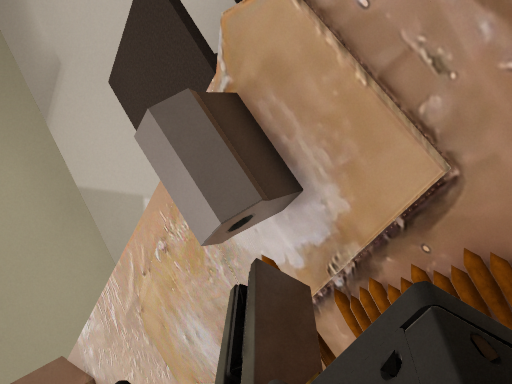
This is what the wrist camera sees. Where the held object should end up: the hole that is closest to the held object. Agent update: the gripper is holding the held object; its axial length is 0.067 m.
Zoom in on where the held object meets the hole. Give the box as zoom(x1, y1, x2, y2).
zoom(180, 190, 280, 290)
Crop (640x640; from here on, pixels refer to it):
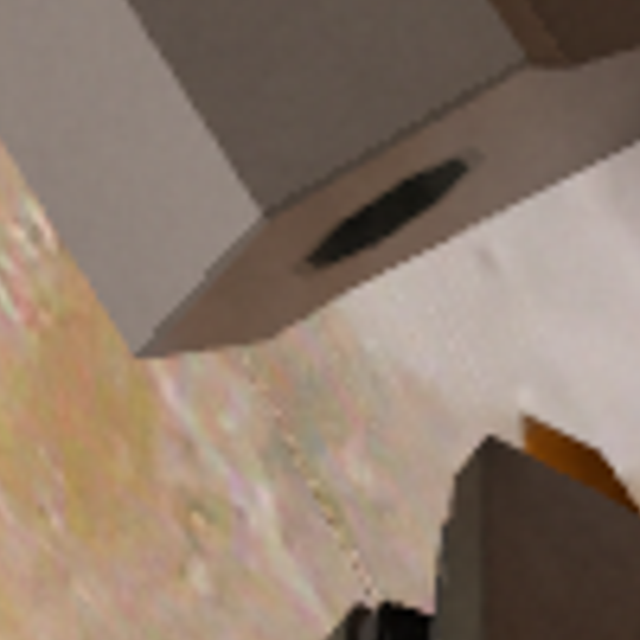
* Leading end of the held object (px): (521, 411)
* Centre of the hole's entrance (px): (388, 213)
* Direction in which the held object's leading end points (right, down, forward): [-0.53, -0.79, 0.32]
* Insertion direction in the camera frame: [-0.54, -0.81, 0.24]
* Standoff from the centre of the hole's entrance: 14.8 mm
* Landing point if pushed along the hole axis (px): (397, 220)

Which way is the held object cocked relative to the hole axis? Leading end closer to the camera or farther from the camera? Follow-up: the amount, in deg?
Farther, 5°

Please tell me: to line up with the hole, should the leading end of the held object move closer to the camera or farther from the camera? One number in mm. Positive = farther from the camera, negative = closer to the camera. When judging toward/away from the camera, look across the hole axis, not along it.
-3.3

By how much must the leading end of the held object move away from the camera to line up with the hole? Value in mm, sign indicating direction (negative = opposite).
-3.3
